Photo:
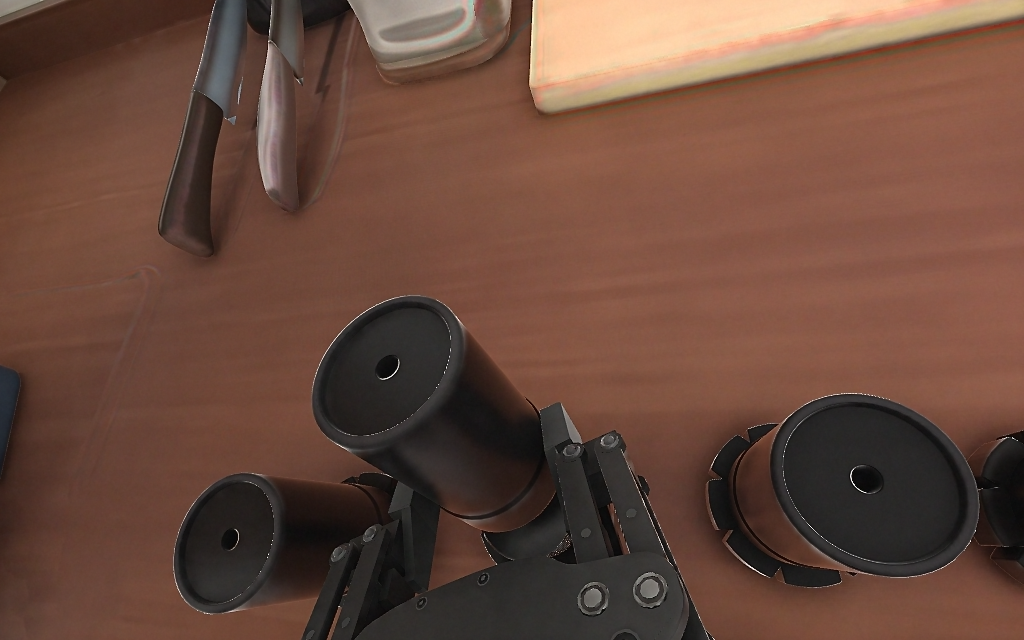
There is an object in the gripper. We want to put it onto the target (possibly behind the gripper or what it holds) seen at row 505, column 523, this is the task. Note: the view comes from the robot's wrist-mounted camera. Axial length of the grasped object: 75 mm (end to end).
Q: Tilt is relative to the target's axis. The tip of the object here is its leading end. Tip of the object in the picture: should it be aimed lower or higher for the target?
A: higher
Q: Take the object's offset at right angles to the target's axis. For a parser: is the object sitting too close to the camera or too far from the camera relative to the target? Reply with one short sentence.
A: It is too far from the camera.
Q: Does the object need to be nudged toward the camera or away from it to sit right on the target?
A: Toward it
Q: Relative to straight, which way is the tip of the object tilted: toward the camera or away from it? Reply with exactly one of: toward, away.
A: toward
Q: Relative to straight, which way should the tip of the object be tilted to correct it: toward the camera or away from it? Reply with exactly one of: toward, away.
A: away
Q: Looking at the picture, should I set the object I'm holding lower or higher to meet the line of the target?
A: lower
